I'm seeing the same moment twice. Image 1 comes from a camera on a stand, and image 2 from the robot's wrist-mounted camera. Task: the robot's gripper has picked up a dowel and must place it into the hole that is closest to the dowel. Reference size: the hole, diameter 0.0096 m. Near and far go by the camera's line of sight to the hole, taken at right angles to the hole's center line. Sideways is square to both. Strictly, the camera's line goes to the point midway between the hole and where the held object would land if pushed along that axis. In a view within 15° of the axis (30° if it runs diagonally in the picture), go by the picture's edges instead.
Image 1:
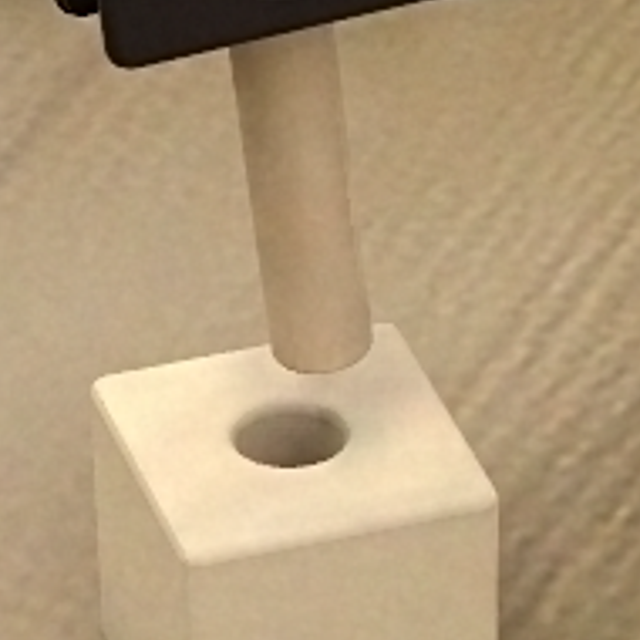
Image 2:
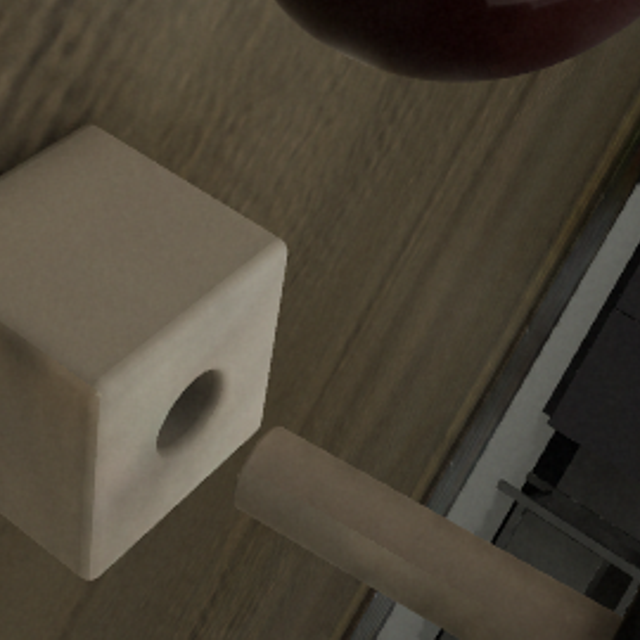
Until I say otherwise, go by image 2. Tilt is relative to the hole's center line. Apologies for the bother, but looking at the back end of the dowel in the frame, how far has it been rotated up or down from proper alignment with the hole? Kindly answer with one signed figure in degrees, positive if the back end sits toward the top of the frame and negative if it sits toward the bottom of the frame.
+5°
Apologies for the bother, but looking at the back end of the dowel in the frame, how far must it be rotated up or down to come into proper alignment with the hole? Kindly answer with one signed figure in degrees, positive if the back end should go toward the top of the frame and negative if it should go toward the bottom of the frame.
-5°
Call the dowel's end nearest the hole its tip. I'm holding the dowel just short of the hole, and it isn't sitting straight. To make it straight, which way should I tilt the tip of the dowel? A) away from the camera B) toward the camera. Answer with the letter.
A
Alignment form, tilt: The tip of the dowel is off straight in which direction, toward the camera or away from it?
The tip is off straight by 3° toward the camera.
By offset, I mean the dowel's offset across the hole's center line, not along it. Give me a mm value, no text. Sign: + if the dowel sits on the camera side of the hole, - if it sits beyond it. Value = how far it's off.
3
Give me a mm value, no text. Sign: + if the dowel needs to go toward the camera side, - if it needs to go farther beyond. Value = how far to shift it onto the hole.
-3
